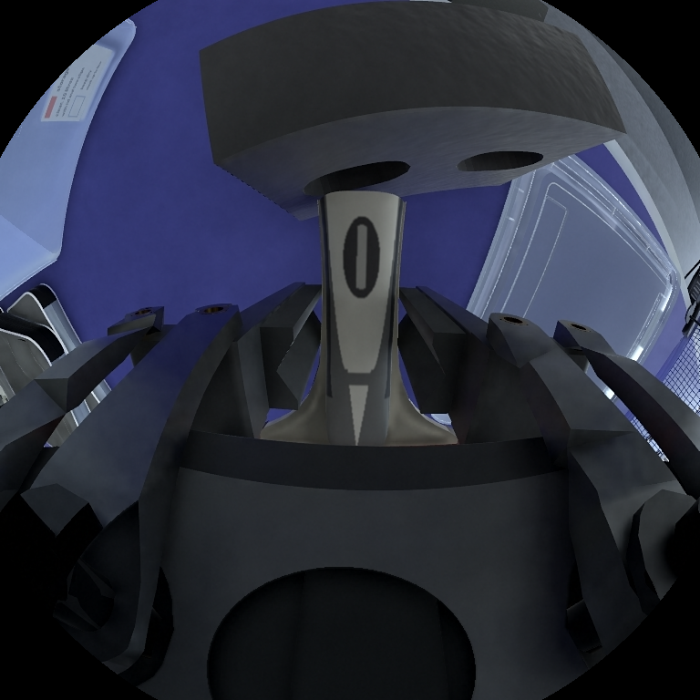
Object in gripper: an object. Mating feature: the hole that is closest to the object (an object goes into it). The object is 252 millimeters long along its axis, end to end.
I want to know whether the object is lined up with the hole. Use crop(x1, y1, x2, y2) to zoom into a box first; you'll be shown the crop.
crop(210, 140, 630, 560)
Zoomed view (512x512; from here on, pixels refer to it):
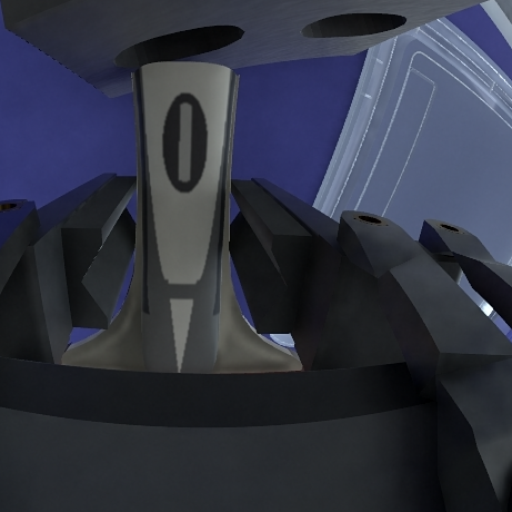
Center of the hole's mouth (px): (179, 47)
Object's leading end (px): (185, 74)
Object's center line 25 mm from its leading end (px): (184, 146)
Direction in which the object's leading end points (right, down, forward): [0.02, -0.99, -0.15]
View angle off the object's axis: 68°
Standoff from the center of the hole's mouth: 6.1 mm
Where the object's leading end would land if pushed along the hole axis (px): (180, 58)
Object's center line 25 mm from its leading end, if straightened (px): (203, 145)
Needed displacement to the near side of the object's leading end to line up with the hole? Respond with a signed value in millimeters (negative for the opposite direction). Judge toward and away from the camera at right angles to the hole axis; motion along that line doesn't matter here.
13.3
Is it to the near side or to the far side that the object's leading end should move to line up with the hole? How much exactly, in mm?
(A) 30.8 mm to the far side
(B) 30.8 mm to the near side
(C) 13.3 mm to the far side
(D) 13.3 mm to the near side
D
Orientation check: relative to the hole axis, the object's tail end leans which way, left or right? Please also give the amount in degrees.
14° left
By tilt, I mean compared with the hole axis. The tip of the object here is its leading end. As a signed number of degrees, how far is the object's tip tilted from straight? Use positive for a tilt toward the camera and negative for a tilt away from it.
-11°
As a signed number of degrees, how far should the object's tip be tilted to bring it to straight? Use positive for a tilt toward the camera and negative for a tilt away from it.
+11°
